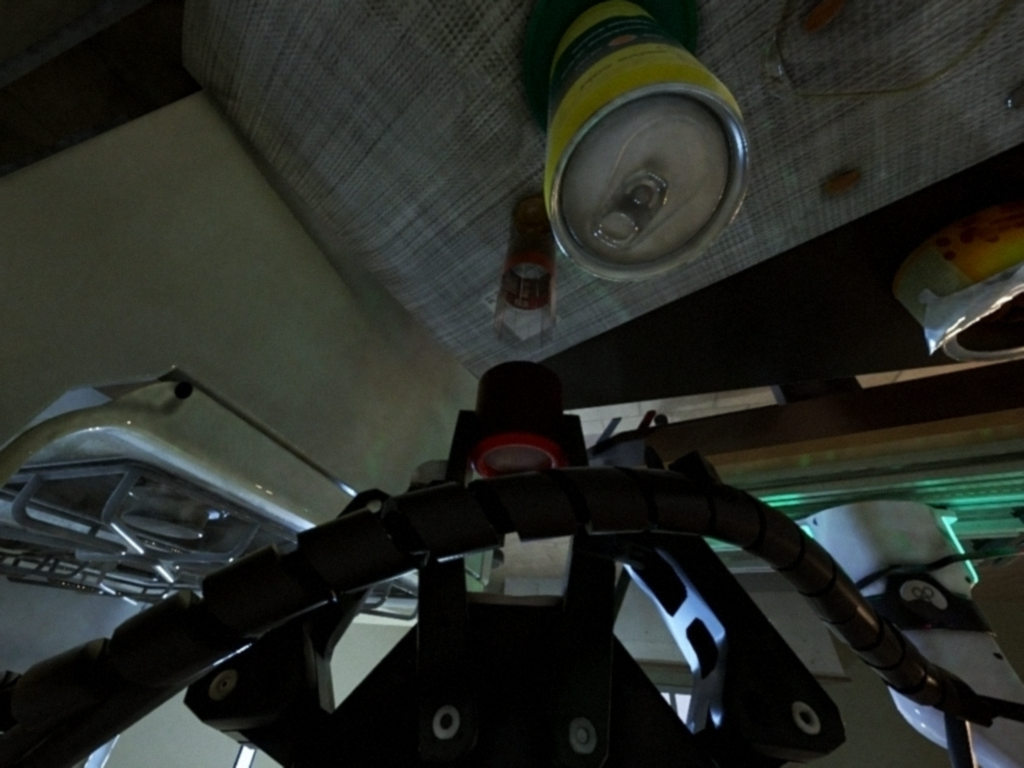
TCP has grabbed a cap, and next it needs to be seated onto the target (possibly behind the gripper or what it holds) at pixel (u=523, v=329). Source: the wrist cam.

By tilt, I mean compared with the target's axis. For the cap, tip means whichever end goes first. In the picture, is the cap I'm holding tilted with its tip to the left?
Yes
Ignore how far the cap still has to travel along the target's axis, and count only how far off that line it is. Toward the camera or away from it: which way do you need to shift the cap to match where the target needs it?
Toward
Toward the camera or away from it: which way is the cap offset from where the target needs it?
Away
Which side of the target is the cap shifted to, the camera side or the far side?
The far side, 2.3 mm.
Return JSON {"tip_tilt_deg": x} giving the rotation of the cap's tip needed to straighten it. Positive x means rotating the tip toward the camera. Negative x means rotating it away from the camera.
{"tip_tilt_deg": 3}
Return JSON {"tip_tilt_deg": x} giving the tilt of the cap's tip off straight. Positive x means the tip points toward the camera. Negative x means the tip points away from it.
{"tip_tilt_deg": -3}
